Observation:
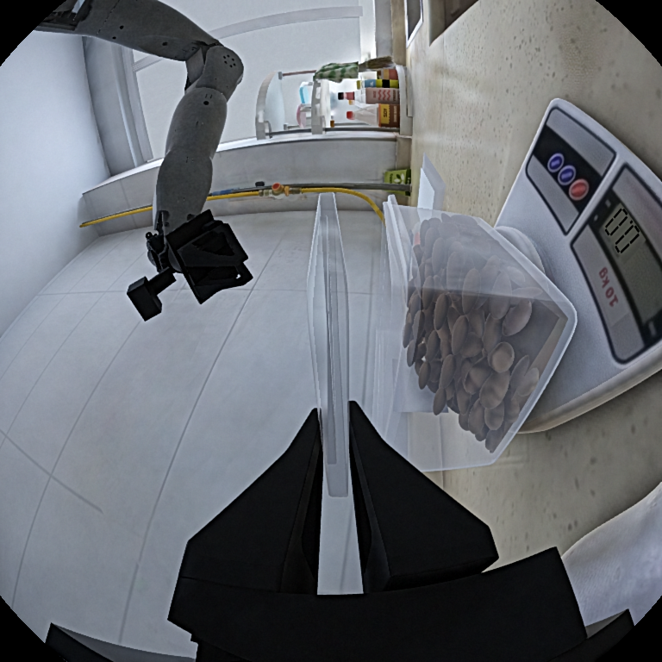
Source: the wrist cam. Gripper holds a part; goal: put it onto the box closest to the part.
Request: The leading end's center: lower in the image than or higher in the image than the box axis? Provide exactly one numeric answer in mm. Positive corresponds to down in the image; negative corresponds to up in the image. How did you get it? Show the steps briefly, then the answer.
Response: Leading end at (340, 321), box at (381, 318)
Gap along the axis ≈ 24.2 mm
Pushed straight on, it lands at (382, 323)
Its miss has a component of 5.2 px down in the image
Scale that way ≈ 1.66 px/mm
Offset = 5.2 / 1.66 = 3.1 mm
=> 3.1

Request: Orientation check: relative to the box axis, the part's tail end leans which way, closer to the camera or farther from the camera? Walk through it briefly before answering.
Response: If it were straight, the part would be seen about 96° from end-on
It's seen about 89° from end-on
Its tail end leans 96 - 89 = 7° closer to the camera, so its leading end points farther from the camera
=> closer

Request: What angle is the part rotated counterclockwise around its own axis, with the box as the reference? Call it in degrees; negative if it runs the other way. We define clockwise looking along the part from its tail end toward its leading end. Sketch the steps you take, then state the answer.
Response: Across its leading end, its midline runs from (337, 212) to (342, 394)
Matched to the box, that would run from (337, 212) to (342, 394)
So it's rolled about 0°
=> 0

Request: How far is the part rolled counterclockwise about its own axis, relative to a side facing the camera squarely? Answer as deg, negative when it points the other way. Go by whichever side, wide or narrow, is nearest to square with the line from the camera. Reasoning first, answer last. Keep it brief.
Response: Across its leading end, its midline runs from (337, 212) to (342, 394)
Square to the camera, that would run from (335, 217) to (344, 425)
So it's rolled about 34° clockwise
=> -34

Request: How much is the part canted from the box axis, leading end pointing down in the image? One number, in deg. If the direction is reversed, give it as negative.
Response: -6

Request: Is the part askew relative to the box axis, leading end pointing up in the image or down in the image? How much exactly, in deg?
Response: 6° up
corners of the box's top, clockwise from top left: (384, 198), (395, 294), (368, 482), (376, 325)
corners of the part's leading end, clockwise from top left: (333, 190), (349, 289), (348, 503), (338, 329)
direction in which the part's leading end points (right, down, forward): [1.00, -0.04, -0.01]
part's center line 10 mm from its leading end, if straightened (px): (323, 320)
